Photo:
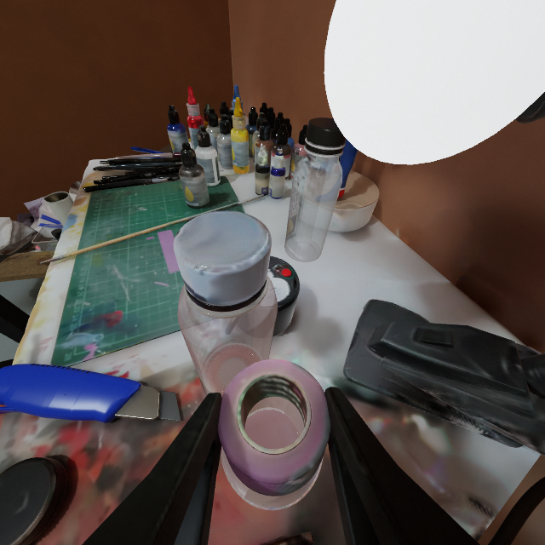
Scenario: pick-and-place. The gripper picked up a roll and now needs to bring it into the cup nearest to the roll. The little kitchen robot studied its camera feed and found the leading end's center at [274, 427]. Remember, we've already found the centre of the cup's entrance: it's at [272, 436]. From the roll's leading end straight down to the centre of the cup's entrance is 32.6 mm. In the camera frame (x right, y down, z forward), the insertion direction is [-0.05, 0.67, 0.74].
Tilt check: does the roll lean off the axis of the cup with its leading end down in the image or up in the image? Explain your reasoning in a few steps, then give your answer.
Leading end at [274, 427]
10 mm back along its center line: [274, 416]
If it were straight, that would be at [276, 422]
The difference has a component of 6.2 px up in the image
At about 2.98 px/mm, that's 6.2 / 2.98 = 2.1 mm
Its tail end leans asin(2.1 / 10) = 12° that way, so its leading end points down in the image
Answer: down
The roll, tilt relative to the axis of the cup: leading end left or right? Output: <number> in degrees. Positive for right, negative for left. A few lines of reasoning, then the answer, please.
Leading end at [274, 427]
10 mm back along its center line: [274, 416]
If it were straight, that would be at [276, 422]
The difference has a component of 1.8 px left
At about 2.53 px/mm, that's 1.8 / 2.53 = 0.7 mm
Its tail end leans asin(0.7 / 10) = 4° that way, so its leading end points right
Answer: +4
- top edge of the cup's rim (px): [272, 382]
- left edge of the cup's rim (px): [221, 435]
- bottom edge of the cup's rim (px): [272, 508]
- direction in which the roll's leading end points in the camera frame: [0.02, 0.81, 0.59]
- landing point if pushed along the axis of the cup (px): [270, 437]
